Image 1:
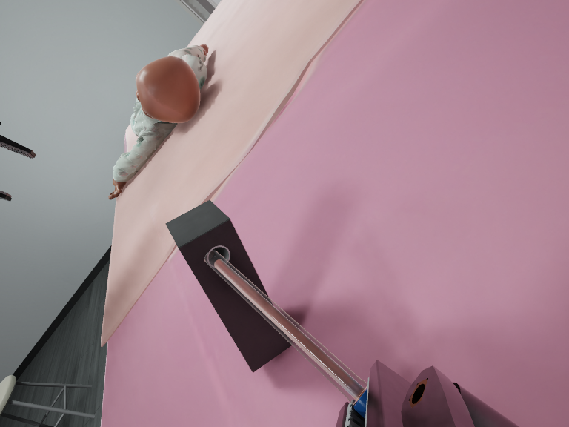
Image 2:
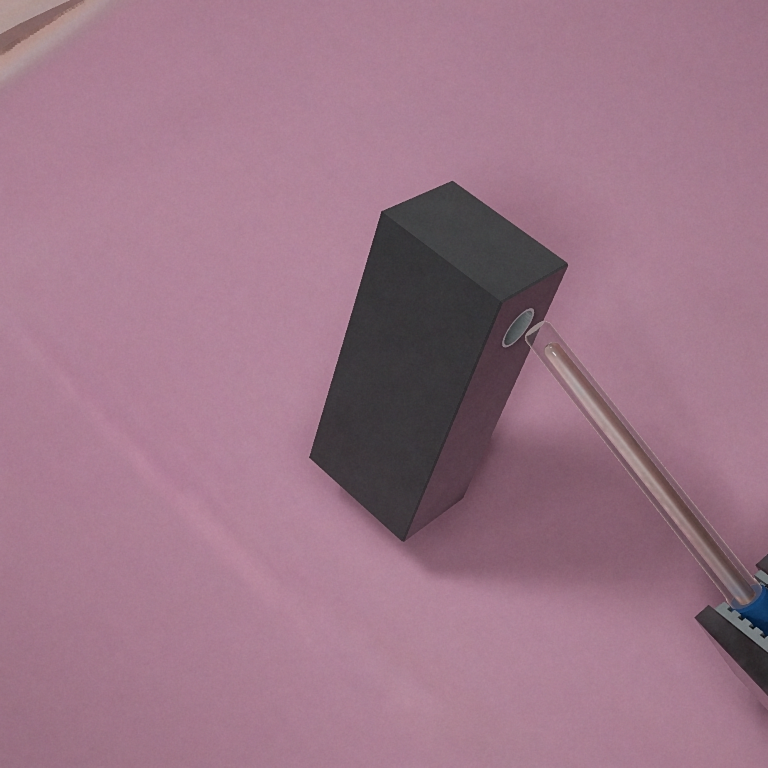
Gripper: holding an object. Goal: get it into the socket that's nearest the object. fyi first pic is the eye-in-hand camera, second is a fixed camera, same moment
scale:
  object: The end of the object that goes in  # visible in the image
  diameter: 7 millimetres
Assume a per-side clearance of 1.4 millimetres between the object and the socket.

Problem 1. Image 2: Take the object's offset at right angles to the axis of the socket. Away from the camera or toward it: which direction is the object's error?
Toward the camera.
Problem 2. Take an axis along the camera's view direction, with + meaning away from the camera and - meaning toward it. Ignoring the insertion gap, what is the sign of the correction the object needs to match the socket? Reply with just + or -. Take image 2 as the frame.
+
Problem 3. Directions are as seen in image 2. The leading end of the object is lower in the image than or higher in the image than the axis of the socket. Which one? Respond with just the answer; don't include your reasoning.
higher
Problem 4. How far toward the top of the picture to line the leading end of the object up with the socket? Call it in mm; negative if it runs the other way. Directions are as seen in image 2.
-2.2
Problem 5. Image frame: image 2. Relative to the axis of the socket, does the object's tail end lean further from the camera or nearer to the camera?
further
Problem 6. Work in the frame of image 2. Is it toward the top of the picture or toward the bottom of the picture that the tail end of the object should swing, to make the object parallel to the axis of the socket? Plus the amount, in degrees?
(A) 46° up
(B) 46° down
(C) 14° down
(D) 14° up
D
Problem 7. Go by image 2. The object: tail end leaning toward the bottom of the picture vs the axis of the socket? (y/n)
yes
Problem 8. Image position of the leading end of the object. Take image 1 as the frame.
(209, 255)
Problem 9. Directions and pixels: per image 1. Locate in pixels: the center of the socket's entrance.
(218, 256)
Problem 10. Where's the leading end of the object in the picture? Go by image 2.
(534, 328)
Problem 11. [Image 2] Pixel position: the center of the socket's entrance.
(518, 327)
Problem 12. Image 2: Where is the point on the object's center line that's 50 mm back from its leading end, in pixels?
(664, 493)
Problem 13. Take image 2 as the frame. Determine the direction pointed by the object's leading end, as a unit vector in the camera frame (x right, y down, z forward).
[-0.63, -0.76, -0.16]
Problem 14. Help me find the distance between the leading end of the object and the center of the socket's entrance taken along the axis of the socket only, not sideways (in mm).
5.3 mm
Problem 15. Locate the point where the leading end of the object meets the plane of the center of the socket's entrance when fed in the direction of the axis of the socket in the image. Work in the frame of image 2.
(517, 314)
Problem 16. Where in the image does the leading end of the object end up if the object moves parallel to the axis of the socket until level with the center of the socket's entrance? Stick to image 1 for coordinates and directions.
(206, 251)
